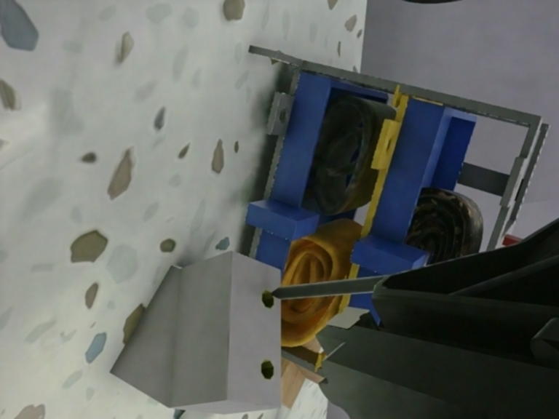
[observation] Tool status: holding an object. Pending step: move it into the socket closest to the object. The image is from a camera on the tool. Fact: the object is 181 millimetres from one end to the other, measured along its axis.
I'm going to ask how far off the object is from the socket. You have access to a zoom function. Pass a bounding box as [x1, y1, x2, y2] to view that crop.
[240, 250, 340, 350]
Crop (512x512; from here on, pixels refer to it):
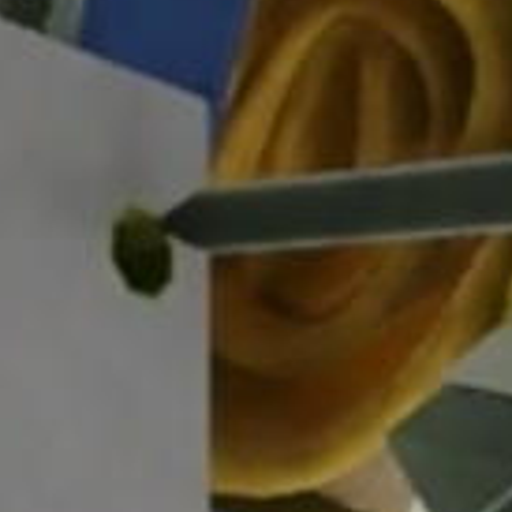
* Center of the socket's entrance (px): [142, 252]
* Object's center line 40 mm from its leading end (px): [422, 200]
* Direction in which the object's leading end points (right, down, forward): [-0.58, 0.17, 0.79]
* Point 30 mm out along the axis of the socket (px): [376, 188]
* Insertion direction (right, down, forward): [-0.75, 0.30, 0.59]
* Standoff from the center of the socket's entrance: 3.7 mm
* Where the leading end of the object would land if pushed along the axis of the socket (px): [139, 231]
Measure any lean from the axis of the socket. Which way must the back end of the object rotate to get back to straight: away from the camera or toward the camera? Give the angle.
Away from the camera, 15.7°
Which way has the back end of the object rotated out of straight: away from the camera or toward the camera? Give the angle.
Toward the camera, 15.7°
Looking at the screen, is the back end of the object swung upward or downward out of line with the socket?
downward
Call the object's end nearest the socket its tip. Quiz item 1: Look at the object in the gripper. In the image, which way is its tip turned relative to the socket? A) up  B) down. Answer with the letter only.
A
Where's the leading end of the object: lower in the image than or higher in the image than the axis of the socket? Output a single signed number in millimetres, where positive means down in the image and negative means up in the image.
-2.1
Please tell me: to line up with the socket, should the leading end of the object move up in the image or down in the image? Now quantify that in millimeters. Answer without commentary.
Down, 2.1 mm
